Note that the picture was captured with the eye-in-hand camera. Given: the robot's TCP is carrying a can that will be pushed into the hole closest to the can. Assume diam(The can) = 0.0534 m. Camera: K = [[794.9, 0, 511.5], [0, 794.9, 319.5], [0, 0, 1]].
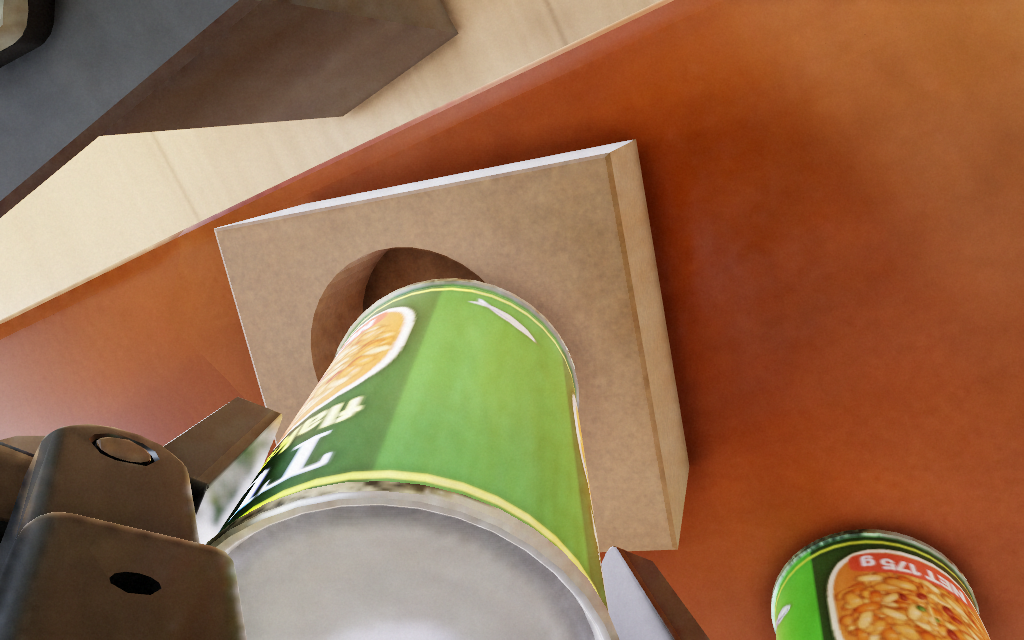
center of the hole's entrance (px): (413, 359)
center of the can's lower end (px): (454, 397)
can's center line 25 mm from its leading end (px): (442, 450)
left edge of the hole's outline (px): (310, 349)
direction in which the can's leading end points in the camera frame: [0.02, -0.30, 0.95]
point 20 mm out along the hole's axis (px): (377, 388)
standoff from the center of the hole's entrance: 17 mm
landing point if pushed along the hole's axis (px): (478, 371)
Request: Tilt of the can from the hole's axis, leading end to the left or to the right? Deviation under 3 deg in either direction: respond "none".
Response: left
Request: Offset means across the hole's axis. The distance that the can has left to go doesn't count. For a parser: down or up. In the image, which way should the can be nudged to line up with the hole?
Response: up
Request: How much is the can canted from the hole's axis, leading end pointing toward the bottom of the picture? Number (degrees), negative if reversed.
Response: -1
